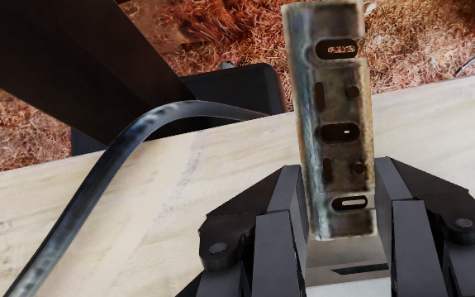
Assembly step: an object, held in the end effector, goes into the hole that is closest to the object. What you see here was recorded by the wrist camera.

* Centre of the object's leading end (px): (344, 237)
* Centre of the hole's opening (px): (364, 268)
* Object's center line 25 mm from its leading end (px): (338, 176)
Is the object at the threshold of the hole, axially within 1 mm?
No
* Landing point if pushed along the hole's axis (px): (347, 273)
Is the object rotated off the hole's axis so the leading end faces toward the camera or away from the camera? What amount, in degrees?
1° toward
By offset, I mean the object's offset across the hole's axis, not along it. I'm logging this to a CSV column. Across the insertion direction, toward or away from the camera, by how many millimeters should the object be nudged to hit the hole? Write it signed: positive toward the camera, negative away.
-2
